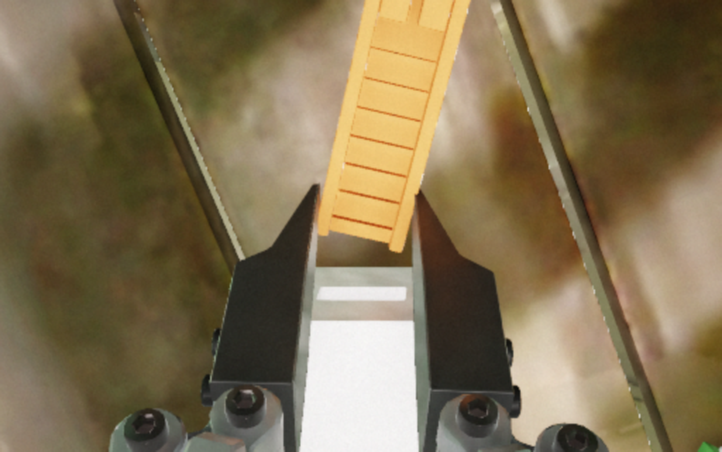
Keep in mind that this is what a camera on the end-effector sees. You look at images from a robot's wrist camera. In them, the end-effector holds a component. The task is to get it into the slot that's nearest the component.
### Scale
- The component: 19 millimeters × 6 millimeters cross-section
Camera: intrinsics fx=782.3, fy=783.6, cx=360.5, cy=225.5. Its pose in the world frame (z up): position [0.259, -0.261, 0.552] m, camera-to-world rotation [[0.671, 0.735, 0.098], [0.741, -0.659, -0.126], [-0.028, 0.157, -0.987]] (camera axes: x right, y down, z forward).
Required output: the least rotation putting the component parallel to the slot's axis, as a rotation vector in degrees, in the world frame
[0, -4, 15]
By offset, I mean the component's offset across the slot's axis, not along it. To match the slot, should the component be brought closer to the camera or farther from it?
Farther
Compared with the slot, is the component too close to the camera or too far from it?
Too close
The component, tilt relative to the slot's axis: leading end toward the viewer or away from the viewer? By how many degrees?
Away, 4°
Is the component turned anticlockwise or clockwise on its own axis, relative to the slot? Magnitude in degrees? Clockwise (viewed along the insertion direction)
Anticlockwise, 4°
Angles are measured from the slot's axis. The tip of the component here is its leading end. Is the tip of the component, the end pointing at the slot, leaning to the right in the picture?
No
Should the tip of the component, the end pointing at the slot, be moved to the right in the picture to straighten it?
Yes
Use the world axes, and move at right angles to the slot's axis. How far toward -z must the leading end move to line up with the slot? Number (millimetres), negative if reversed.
2.1
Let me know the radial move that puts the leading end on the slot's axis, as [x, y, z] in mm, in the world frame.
[-0.3, 0.3, -2.1]
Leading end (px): [358, 238]
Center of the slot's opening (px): [361, 293]
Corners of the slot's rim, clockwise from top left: [320, 287], [406, 287], [405, 300], [315, 299]
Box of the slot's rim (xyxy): [315, 287, 406, 300]
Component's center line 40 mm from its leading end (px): [403, 54]
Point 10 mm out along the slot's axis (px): [359, 251]
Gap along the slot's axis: 13.9 mm
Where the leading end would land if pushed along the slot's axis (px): [361, 297]
